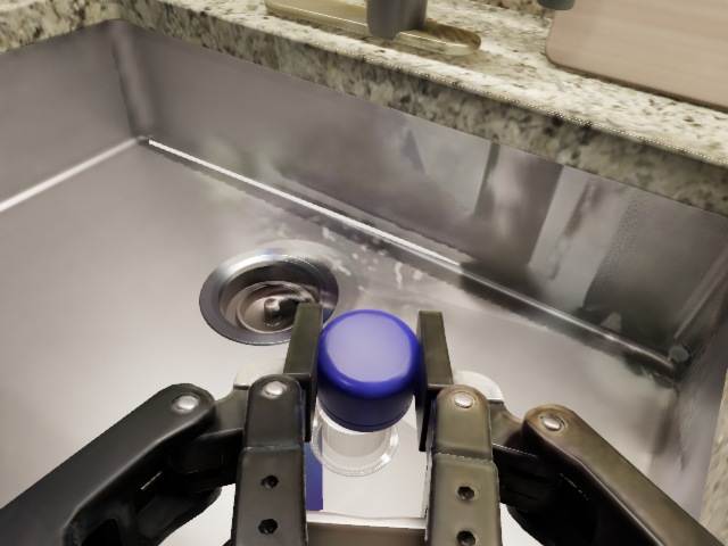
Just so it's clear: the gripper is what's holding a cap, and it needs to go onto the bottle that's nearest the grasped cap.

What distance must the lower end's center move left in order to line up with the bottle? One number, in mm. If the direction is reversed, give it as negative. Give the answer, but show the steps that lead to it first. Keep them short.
Lower end at (364, 387), bottle at (356, 398)
Gap along the axis ≈ 6.6 mm
Pushed straight on, it lands at (364, 399)
Its miss has a component of 7.7 px right
Scale that way ≈ 3.17 px/mm
Offset = 7.7 / 3.17 = 2.4 mm
Final answer: 2.4
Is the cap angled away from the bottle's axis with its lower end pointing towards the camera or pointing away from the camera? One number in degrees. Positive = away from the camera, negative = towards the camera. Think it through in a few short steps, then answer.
If it were straight, the cap would be seen about 35° from end-on
It's seen about 31° from end-on
Its upper end leans 35 - 31 = 4° towards the camera, so its lower end points away from the camera
Final answer: 4
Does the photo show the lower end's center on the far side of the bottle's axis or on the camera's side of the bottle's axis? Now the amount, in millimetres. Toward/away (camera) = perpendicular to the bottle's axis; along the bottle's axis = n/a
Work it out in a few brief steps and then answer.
Lower end at (364, 387), bottle at (356, 398)
Gap along the axis ≈ 6.6 mm
Pushed straight on, it lands at (364, 399)
Its miss has a component of 0.7 px towards the camera
Scale that way ≈ 2.69 px/mm
Offset = 0.7 / 2.69 = 0.3 mm
Final answer: 0.3 mm to the camera's side
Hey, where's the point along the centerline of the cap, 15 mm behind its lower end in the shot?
(367, 360)
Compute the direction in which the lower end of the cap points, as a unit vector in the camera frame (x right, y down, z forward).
[-0.05, 0.68, 0.73]
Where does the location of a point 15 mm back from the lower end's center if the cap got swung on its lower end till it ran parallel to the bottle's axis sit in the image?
(367, 356)
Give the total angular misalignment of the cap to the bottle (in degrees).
4
